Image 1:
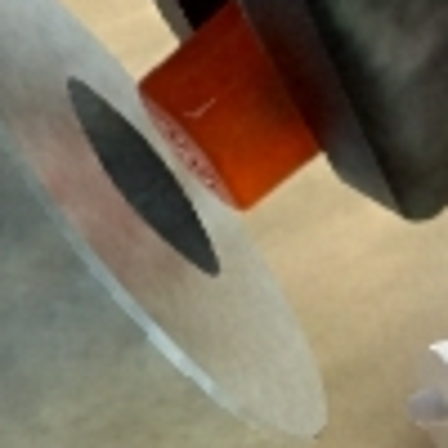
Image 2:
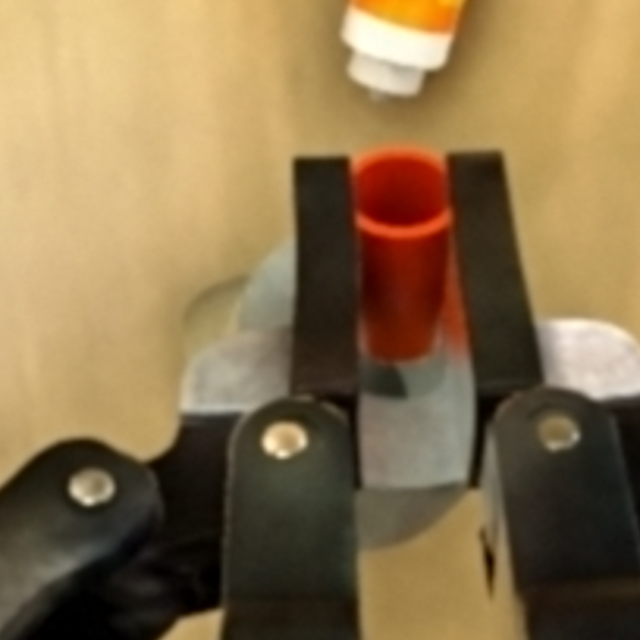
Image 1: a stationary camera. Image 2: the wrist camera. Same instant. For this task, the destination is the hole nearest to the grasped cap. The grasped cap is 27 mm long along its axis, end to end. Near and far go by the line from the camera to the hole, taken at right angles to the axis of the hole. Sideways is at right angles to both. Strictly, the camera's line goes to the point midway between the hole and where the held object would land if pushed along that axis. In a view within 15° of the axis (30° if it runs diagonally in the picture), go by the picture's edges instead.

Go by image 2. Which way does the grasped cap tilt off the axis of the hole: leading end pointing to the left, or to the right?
Right
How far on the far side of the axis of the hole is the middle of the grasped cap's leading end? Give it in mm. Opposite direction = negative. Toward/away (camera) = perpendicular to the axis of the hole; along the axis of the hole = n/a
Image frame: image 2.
0
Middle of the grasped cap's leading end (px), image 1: x=186, y=152
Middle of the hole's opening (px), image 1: x=144, y=175
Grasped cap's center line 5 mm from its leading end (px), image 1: x=241, y=106
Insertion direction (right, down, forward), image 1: [-0.79, 0.60, 0.16]
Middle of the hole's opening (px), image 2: x=390, y=348
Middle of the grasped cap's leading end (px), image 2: x=398, y=334
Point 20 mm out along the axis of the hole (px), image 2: x=439, y=276
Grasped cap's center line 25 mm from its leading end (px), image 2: x=400, y=204
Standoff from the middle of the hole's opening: 3 mm
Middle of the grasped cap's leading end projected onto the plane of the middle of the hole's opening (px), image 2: x=391, y=345
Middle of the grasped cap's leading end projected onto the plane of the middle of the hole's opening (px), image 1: x=149, y=180
